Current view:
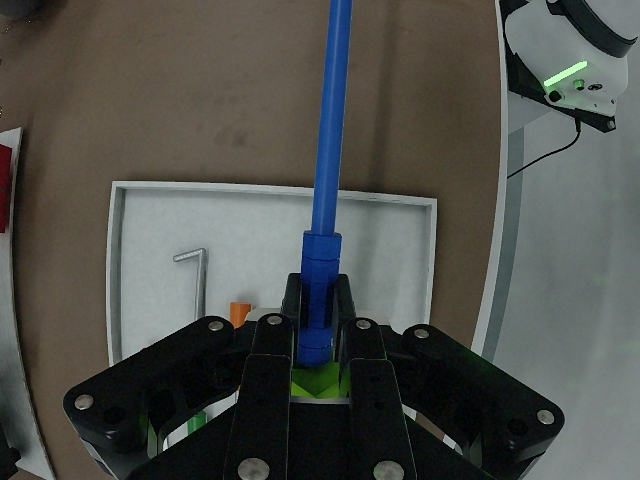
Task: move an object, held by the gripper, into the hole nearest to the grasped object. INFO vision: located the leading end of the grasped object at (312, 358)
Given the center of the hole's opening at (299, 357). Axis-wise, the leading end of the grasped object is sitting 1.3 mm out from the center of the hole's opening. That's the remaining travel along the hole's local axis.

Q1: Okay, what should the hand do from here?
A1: Tilt the object's back end 4° towards the camera, pivoting on its leading end. Move the object 5.9 mm left and 1.8 mm away from the camera. Then guide it straight in.
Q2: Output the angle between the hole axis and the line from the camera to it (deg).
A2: 56
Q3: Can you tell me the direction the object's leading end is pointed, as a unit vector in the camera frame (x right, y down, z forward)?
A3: [-0.08, 0.98, 0.17]
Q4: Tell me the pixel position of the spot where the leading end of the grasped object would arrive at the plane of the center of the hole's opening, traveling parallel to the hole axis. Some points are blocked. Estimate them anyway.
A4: (311, 360)
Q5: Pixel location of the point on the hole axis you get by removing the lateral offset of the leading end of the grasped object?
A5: (299, 355)
